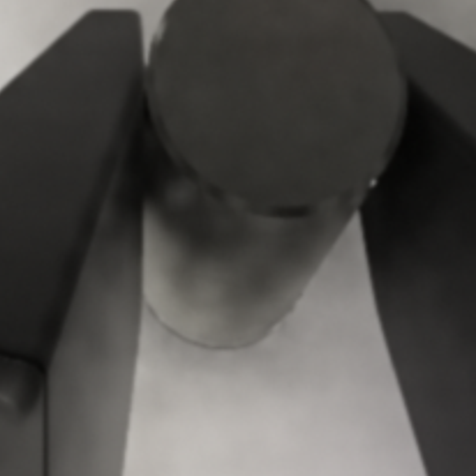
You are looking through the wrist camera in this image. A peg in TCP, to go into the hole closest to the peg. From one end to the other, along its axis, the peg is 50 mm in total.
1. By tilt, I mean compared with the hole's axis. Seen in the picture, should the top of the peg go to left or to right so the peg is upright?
left
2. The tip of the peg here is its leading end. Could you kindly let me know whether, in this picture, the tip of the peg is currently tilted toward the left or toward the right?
The tip is tilted toward the left.
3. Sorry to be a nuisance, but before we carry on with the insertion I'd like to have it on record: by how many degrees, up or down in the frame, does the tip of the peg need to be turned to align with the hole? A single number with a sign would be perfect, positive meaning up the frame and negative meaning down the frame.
+10°
